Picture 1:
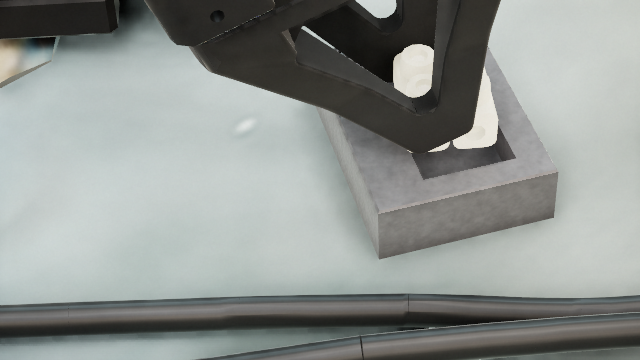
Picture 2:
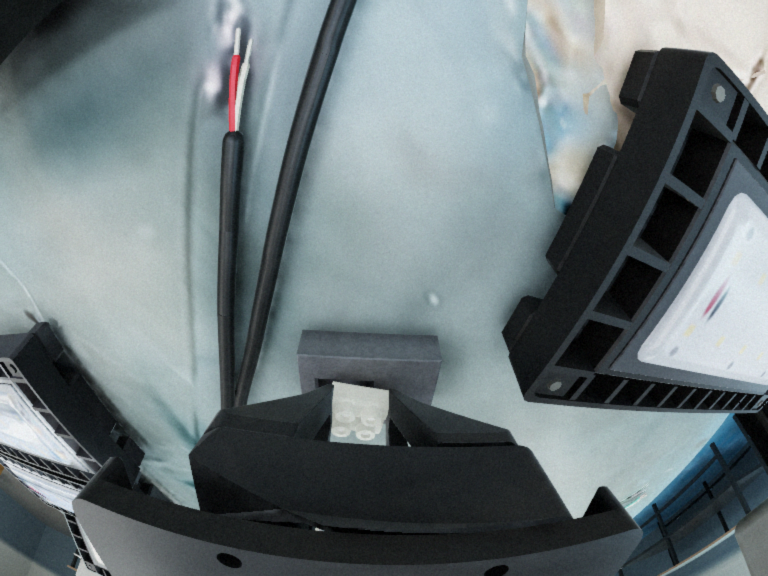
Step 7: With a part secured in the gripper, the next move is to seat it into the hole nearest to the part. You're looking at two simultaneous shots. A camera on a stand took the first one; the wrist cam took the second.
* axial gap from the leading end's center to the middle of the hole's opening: 0.10 cm
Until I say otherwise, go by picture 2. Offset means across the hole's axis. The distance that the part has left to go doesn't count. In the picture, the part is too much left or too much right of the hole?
Too much right
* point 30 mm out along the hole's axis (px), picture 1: (454, 32)
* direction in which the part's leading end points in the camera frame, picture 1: [0.03, 0.70, 0.71]
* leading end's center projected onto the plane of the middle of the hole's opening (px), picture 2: (357, 397)
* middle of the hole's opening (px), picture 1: (451, 132)
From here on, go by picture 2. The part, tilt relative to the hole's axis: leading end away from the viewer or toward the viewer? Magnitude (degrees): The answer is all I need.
1 deg toward
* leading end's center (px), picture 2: (356, 399)
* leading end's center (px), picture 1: (443, 115)
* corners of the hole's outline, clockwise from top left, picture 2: (314, 378), (375, 381), (372, 413), (317, 411)
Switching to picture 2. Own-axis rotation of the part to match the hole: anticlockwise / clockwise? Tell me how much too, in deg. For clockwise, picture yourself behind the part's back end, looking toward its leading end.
10 deg anticlockwise
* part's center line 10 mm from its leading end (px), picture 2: (356, 417)
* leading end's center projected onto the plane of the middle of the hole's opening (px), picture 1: (443, 118)
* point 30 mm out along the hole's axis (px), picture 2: (340, 456)
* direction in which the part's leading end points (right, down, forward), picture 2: [-0.02, -0.55, 0.83]
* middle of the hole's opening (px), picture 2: (344, 397)
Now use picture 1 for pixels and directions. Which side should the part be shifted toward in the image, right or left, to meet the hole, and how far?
Right, 2.1 mm
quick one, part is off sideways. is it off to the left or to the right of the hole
to the left
